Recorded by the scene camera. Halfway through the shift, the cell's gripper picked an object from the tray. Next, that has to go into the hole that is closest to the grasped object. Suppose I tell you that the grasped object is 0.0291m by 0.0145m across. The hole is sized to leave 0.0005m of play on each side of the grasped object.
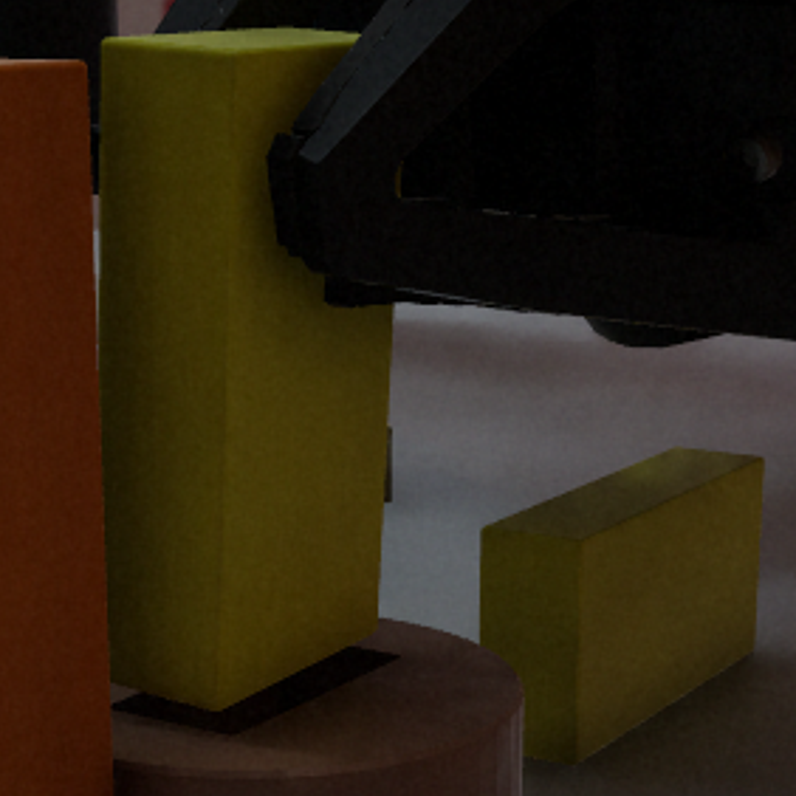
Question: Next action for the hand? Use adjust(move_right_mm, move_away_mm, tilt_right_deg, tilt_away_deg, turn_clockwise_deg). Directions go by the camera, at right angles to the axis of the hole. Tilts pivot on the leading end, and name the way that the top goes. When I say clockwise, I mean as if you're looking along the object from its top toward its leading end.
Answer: adjust(1.7, 1.9, -3, 3, 2)
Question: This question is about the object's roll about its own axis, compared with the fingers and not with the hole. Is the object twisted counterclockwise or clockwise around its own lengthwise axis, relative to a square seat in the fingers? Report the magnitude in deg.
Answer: 1° counterclockwise
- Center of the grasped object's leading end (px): [241, 656]
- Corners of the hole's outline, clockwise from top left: [103, 707], [281, 632], [404, 655], [233, 736]
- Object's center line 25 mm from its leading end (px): [249, 409]
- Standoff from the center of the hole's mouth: 0.0032 m
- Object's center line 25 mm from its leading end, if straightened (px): [237, 406]
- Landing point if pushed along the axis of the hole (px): [242, 687]
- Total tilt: 4°
